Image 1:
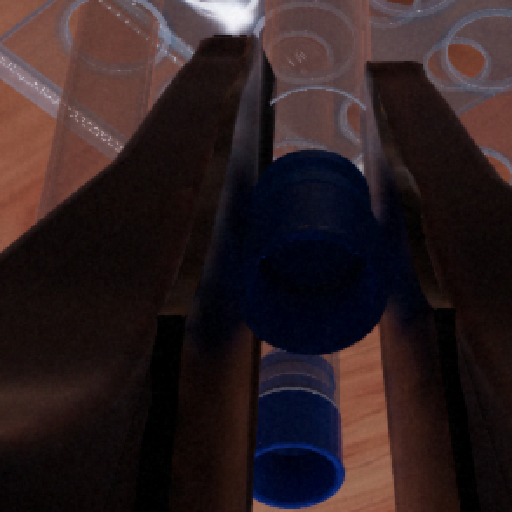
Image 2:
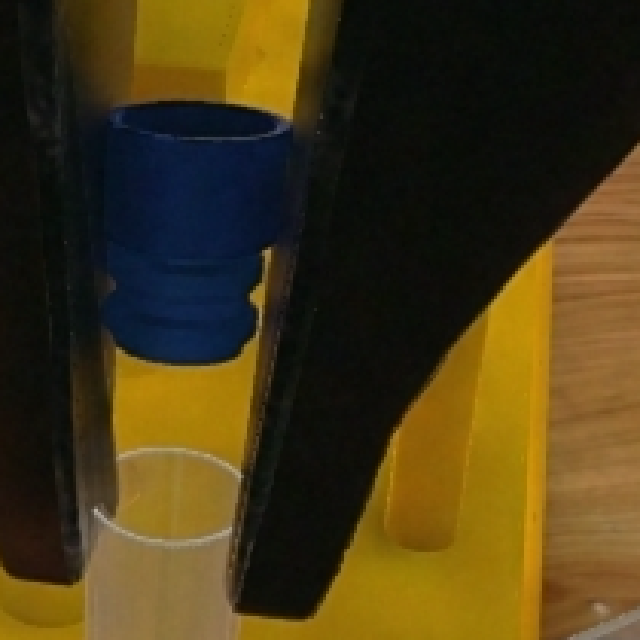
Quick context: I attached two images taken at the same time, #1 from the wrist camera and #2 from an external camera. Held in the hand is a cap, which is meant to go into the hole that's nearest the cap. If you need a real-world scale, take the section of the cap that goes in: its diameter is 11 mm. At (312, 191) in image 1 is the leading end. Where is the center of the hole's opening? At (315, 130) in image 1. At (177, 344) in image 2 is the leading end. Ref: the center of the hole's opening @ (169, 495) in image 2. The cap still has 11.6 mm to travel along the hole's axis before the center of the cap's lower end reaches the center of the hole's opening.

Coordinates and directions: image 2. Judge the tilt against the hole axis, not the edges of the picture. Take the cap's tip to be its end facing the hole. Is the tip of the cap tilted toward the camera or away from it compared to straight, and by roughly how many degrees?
Toward the camera, 14°
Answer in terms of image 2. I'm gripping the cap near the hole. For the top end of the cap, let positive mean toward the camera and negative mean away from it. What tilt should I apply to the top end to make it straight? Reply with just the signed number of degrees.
14
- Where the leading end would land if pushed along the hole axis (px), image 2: (171, 470)
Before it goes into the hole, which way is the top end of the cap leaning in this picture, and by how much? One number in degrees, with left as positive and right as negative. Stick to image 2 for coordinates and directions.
-2°
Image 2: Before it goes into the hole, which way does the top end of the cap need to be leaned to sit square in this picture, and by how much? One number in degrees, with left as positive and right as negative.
2°
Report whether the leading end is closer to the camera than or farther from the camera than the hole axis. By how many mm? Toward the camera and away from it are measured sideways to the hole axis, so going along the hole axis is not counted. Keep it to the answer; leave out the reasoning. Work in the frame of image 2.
3.1 mm farther
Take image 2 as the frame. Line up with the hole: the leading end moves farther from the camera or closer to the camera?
Closer
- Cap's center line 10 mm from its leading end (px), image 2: (189, 212)
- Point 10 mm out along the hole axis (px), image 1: (314, 201)
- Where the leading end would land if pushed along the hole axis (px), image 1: (314, 108)
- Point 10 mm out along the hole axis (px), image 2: (174, 386)
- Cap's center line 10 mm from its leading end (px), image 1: (312, 250)
